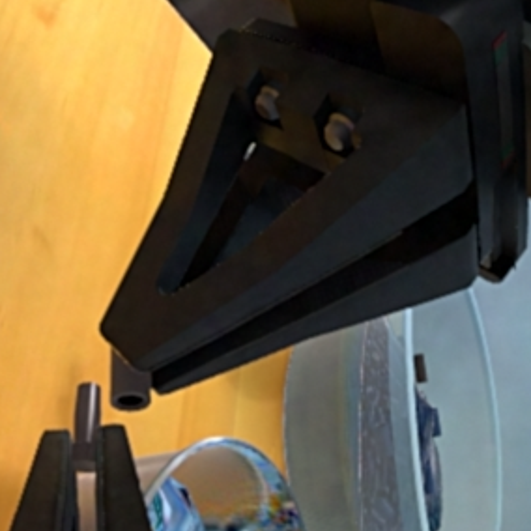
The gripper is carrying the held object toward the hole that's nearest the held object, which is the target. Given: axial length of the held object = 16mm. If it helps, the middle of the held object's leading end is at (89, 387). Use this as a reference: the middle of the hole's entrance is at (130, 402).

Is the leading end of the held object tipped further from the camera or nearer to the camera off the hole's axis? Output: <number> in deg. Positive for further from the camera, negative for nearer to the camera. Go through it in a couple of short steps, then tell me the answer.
Leading end at (89, 387)
10 mm back along its center line: (86, 436)
If it were straight, that would be at (86, 434)
The difference has a component of 1.7 px further from the camera
At about 2.49 px/mm, that's 1.7 / 2.49 = 0.7 mm
Its back end leans asin(0.7 / 10) = 4° that way, so its leading end points nearer to the camera
Answer: -4
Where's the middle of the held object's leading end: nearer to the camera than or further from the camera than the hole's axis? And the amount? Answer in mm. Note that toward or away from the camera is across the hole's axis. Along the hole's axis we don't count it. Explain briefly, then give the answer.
Leading end at (89, 387), hole at (130, 402)
Gap along the axis ≈ 3.2 mm
Pushed straight in, it lands at (89, 373)
Its miss has a component of 27.5 px nearer to the camera
Scale that way ≈ 2.6 px/mm
Offset = 27.5 / 2.6 = 10.6 mm
Answer: Nearer, 10.6 mm
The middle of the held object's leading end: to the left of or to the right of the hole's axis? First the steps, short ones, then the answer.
Leading end at (89, 387), hole at (130, 402)
Gap along the axis ≈ 3.2 mm
Pushed straight in, it lands at (89, 373)
Its miss has a component of 41.6 px to the left
Scale that way ≈ 5.08 px/mm
Offset = 41.6 / 5.08 = 8.2 mm
Answer: Left
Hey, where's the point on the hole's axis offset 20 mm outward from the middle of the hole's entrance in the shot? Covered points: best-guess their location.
(129, 492)
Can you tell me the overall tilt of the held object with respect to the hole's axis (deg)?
4°
